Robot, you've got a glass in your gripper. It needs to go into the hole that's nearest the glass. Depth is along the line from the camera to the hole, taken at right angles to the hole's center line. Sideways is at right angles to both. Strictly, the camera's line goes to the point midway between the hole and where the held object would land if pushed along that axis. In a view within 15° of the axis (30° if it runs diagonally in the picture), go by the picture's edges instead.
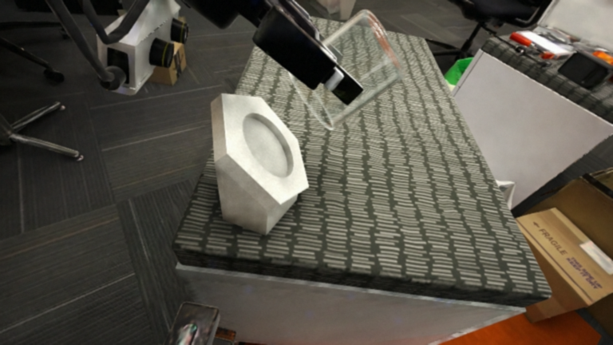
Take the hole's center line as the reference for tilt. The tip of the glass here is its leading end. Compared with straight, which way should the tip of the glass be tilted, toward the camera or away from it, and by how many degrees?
Away from the camera, 7°
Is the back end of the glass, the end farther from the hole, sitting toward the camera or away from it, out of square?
Away from it
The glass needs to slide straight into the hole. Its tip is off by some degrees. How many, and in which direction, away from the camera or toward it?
7 degrees, toward the camera.
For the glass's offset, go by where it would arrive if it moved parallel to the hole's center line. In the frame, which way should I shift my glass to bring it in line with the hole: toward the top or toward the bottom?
bottom
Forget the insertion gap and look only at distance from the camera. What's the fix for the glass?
Move it toward the camera.
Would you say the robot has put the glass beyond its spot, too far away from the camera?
Yes
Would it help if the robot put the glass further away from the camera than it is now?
No
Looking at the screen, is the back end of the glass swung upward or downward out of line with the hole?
upward
